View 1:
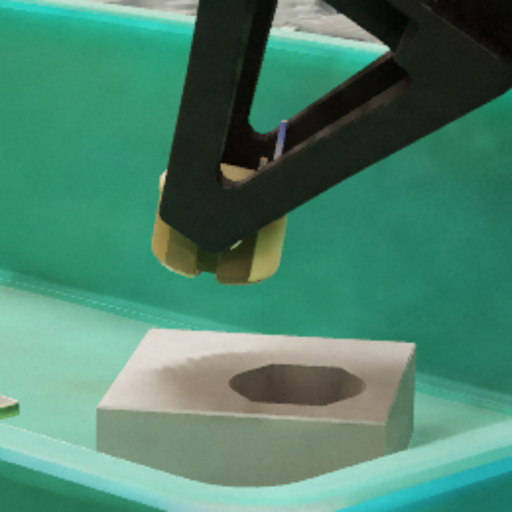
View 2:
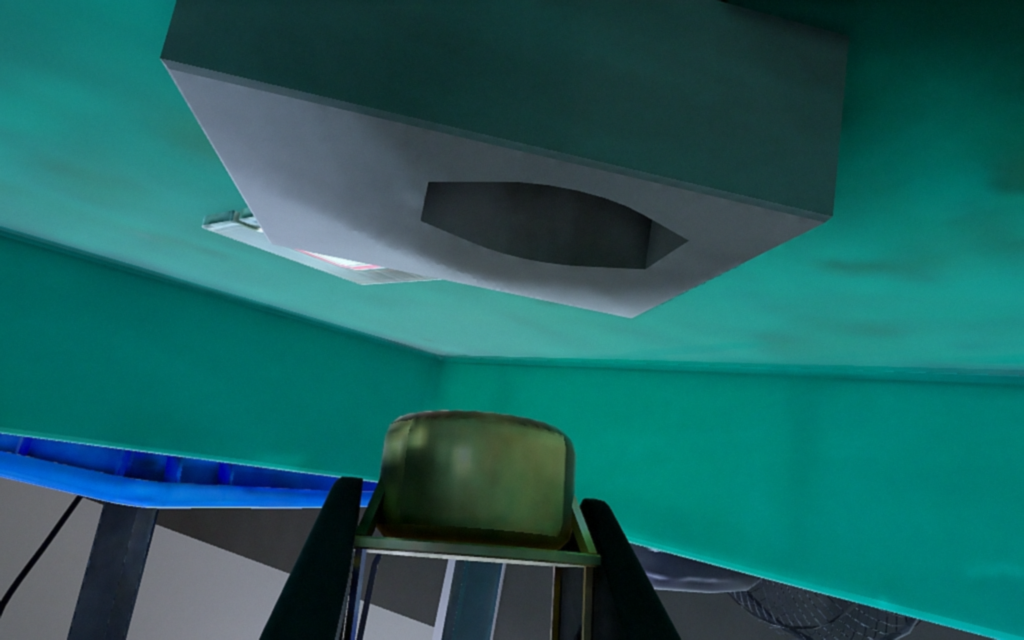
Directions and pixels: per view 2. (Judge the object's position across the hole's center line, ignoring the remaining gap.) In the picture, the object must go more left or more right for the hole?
More right
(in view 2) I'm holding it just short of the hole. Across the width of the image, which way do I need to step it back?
To the right.
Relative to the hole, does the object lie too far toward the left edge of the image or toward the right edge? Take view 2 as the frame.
It lies too far toward the left edge.
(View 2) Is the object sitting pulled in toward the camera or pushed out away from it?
Pushed out away from the camera, 18 mm.
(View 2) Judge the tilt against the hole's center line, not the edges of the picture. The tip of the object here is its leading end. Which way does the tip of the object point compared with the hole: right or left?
Left
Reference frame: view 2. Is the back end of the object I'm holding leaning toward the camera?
Yes.
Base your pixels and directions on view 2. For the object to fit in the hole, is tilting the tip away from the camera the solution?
No
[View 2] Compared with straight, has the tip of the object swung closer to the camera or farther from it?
farther
